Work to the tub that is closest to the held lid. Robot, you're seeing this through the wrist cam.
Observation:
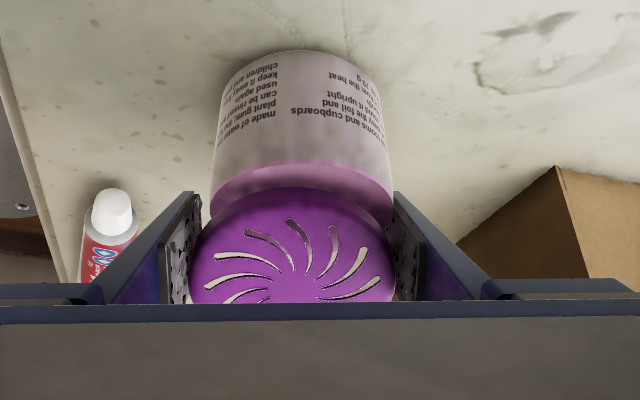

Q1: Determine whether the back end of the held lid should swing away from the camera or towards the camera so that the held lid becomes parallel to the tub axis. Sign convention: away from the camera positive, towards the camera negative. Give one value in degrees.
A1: 26
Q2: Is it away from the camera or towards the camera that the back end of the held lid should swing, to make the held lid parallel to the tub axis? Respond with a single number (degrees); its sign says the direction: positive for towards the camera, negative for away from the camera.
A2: -26
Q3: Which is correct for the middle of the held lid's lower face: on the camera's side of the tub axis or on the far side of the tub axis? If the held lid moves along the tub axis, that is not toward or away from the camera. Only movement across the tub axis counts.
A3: far side
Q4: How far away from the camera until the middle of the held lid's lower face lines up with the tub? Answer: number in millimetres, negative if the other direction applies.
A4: -8.9
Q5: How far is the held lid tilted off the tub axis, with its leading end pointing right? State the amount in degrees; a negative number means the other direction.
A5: -1
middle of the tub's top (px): [302, 216]
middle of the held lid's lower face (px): [293, 272]
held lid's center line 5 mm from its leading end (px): [293, 283]
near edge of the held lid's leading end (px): [291, 186]
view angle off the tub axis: 60 degrees
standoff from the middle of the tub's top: 15.1 mm
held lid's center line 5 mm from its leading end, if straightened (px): [293, 287]
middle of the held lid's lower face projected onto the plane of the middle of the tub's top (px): [293, 229]
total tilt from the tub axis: 26 degrees
